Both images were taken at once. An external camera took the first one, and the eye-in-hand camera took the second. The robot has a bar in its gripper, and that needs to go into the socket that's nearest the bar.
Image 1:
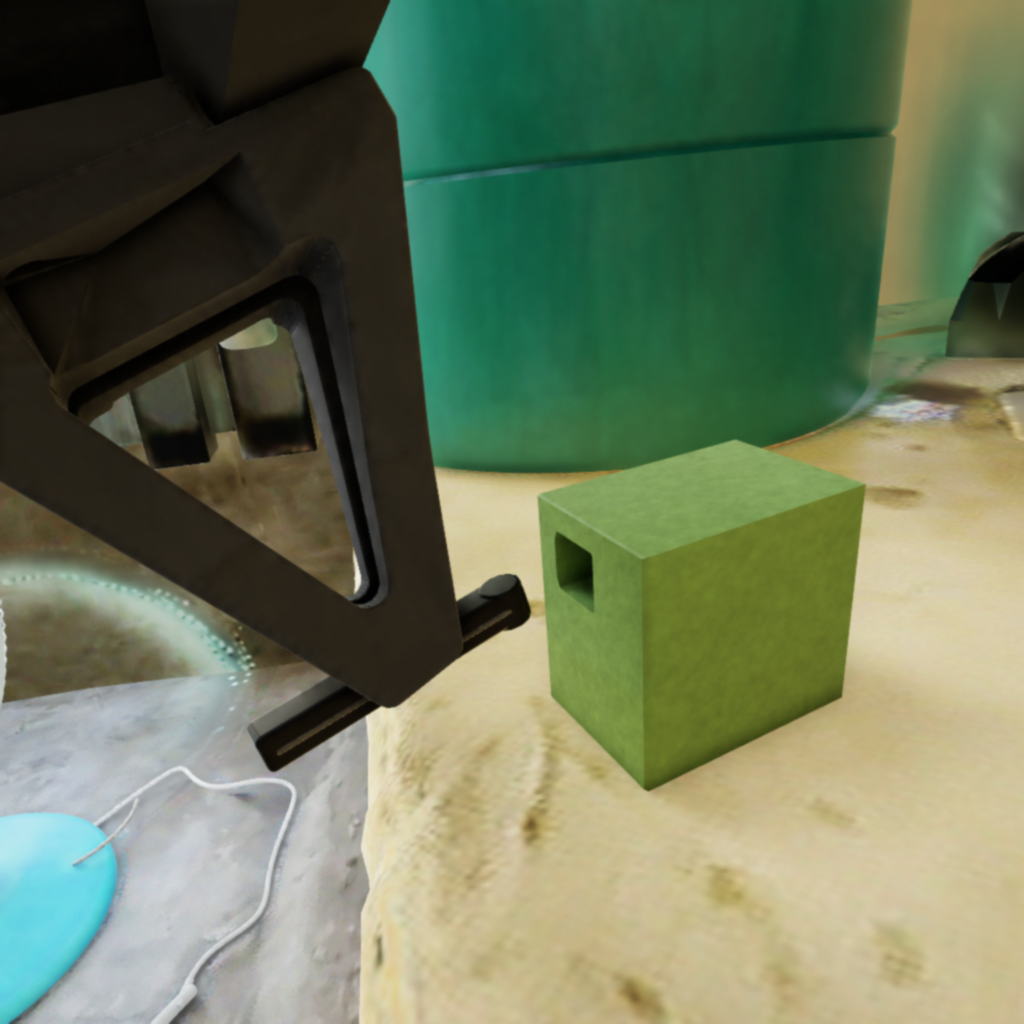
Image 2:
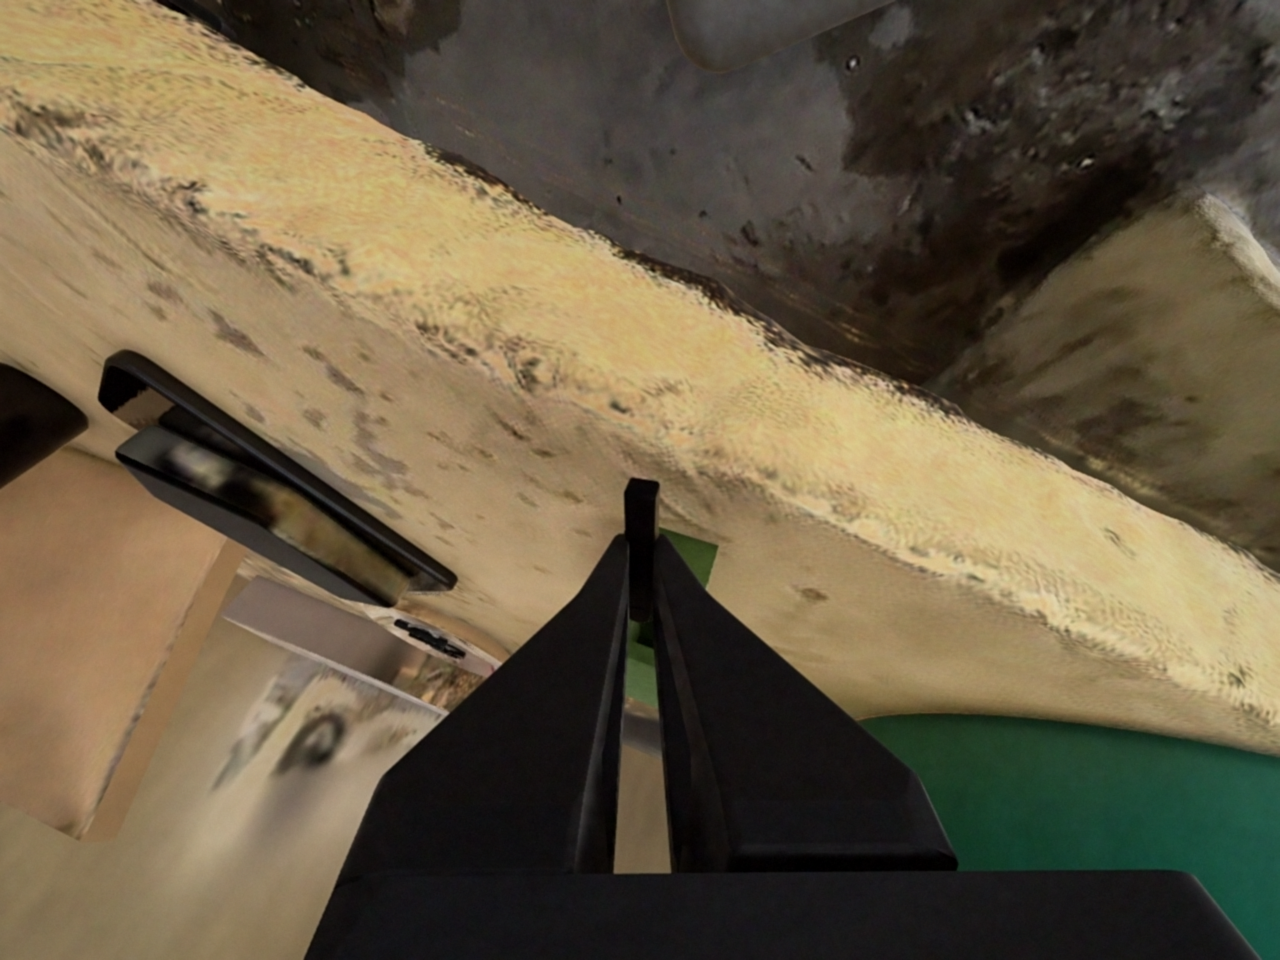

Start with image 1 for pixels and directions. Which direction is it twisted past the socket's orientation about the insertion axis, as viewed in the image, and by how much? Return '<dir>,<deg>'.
counterclockwise,6

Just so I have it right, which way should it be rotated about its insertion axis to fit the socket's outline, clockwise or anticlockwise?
Clockwise

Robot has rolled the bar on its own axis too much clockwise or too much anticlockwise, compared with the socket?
anticlockwise

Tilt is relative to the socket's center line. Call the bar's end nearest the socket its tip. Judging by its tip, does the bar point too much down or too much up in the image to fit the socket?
up

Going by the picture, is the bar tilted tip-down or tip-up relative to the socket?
tip-up

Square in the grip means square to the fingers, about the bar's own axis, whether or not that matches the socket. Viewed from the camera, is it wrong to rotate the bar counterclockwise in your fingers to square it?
No

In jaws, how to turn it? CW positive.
-15°

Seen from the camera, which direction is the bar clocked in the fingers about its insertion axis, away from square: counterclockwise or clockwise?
clockwise

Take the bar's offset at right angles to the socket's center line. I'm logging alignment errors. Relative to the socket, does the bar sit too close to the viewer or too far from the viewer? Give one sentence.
It sits too close to the viewer.

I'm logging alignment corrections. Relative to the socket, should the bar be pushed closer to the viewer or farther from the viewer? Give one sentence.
It should be pushed farther from the viewer.

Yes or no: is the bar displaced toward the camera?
Yes
